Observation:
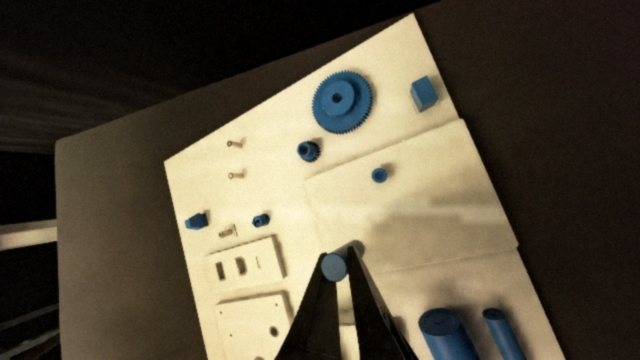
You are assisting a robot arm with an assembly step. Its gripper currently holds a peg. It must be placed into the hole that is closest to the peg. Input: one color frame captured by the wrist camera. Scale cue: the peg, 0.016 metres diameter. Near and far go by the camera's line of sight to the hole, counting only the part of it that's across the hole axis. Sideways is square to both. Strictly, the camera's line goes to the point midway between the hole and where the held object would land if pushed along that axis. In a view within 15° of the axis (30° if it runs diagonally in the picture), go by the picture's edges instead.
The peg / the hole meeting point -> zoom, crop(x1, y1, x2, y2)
crop(310, 200, 410, 300)
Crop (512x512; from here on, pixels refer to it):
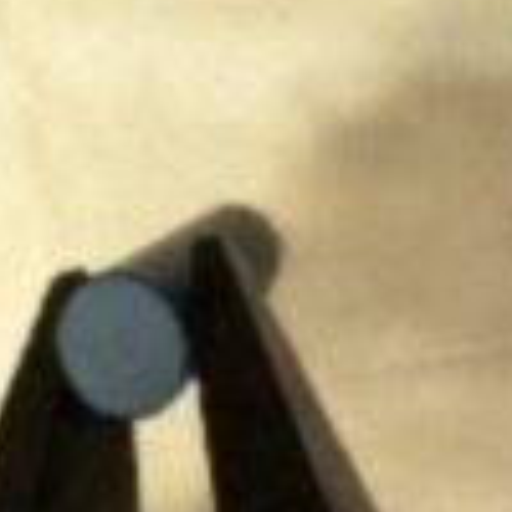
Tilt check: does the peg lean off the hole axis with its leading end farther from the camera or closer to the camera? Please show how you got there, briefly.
Leading end at [226, 261]
30 mm back along its center line: [170, 306]
If it were straight, that would be at [182, 339]
The difference has a component of 19.9 px closer to the camera
At about 7.13 px/mm, that's 19.9 / 7.13 = 2.8 mm
Its back end leans asin(2.8 / 30) = 5° that way, so its leading end points farther from the camera
Answer: Farther
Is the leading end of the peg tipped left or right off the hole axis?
Right
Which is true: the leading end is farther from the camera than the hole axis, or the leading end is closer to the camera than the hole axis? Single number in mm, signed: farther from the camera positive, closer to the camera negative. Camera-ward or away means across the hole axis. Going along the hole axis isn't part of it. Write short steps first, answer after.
Leading end at [226, 261], hole at [237, 249]
Gap along the axis ≈ 27.8 mm
Pushed straight in, it lands at [254, 210]
Its miss has a component of 42.4 px closer to the camera
Scale that way ≈ 5.12 px/mm
Offset = 42.4 / 5.12 = 8.3 mm
Answer: -8.3
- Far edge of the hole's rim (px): [216, 286]
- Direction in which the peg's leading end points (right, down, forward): [0.41, 0.14, 0.90]
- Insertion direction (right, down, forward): [0.36, 0.00, 0.93]
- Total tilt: 8°
